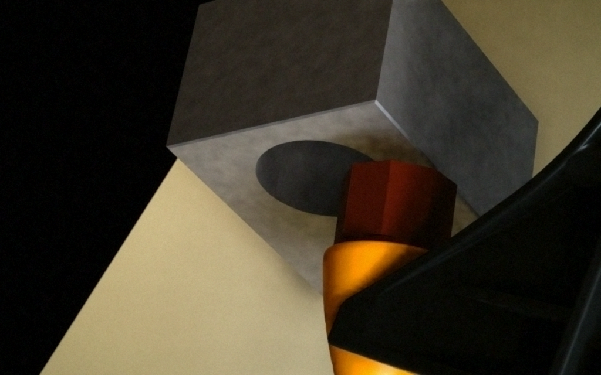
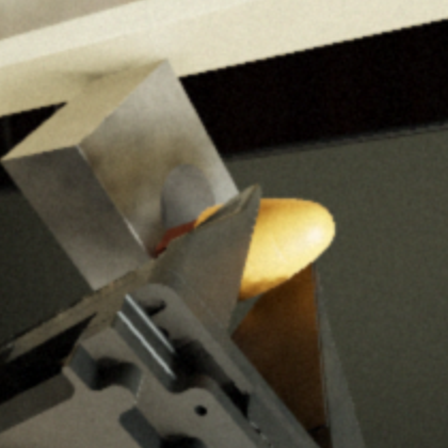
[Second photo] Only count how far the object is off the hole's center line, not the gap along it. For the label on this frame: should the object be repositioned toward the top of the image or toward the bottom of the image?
Top

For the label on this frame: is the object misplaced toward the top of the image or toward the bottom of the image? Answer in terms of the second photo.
Bottom

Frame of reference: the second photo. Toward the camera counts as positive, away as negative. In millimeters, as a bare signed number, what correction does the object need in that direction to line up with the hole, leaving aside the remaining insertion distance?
-19

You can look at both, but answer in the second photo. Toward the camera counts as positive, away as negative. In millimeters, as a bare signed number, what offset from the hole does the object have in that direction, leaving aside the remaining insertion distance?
19

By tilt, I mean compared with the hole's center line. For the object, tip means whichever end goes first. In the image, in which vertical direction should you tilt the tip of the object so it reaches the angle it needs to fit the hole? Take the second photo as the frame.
Up

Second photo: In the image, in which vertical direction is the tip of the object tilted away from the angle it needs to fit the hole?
Down

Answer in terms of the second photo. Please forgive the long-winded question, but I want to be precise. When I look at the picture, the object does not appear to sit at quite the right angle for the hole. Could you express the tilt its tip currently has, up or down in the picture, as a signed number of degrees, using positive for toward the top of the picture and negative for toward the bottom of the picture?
-13°

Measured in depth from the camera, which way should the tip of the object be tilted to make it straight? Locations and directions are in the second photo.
Toward the camera

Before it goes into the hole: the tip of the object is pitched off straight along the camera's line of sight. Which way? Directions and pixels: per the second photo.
Away from the lens
